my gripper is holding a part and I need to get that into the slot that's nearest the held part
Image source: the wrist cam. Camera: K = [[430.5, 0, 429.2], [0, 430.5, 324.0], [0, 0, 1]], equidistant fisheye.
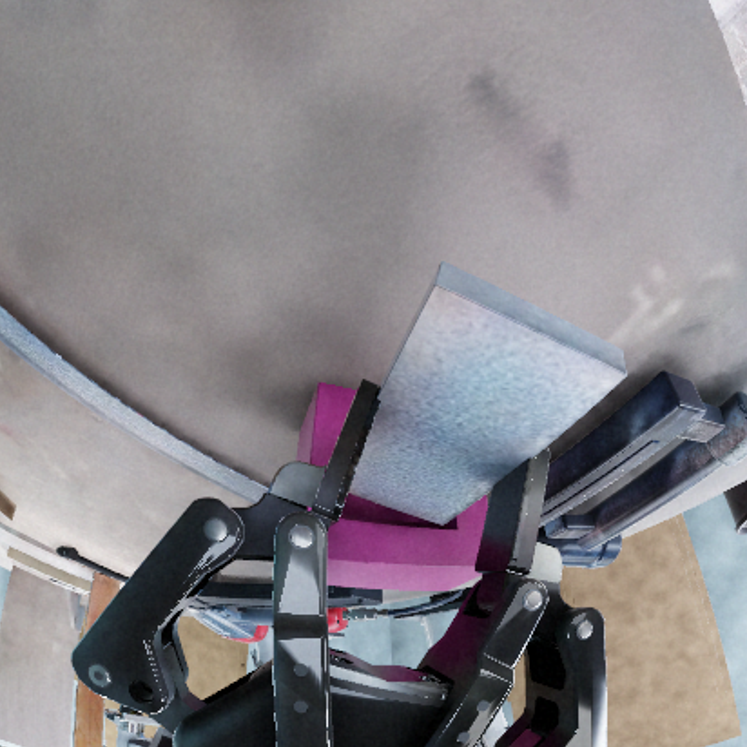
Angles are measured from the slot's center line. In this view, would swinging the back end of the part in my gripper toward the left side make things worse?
Yes
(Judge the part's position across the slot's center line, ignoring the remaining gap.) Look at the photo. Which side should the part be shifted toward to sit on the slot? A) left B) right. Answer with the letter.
B
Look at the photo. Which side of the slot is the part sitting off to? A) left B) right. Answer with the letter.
A
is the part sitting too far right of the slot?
no
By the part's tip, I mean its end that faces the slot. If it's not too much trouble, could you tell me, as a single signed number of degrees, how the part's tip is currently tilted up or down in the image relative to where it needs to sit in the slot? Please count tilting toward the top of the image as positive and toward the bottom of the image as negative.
+4°
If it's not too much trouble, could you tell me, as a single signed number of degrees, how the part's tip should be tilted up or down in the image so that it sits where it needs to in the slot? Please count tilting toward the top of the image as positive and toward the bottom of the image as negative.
-4°
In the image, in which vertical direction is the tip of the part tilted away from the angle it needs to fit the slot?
Up
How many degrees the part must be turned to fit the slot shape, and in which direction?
14° counterclockwise
